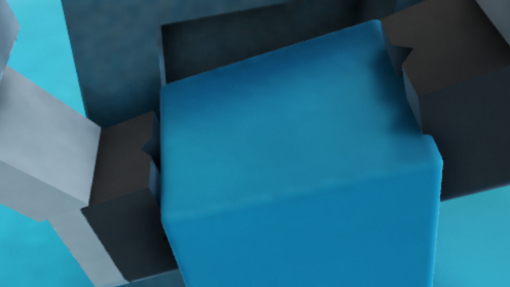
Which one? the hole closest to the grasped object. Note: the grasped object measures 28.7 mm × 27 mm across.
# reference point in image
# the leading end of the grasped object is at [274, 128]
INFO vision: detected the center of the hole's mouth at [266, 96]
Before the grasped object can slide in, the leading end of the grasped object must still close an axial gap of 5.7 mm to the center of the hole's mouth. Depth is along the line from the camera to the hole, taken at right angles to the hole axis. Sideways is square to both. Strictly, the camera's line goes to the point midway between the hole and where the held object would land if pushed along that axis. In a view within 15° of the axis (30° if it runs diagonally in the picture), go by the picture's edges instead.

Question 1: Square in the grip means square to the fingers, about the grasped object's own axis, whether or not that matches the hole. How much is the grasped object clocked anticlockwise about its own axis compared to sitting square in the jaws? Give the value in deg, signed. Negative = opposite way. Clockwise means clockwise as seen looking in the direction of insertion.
-7
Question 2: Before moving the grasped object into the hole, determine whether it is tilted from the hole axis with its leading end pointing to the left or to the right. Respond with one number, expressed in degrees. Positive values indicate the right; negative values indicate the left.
0
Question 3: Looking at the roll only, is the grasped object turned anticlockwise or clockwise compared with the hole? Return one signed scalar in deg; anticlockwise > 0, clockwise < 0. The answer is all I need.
+10
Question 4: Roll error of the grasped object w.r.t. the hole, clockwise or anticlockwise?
anticlockwise
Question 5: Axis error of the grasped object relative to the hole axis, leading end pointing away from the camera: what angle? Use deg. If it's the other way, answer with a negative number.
+1
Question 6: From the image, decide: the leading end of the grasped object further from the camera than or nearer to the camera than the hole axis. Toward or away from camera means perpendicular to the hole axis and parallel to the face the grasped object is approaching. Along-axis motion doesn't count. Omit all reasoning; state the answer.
further
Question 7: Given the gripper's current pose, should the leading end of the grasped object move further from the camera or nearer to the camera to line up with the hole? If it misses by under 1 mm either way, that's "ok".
nearer
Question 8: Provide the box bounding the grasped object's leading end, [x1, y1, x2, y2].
[158, 14, 381, 209]
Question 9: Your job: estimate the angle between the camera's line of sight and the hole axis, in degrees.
36 degrees
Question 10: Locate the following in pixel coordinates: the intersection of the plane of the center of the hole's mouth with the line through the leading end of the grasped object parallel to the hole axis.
[270, 105]
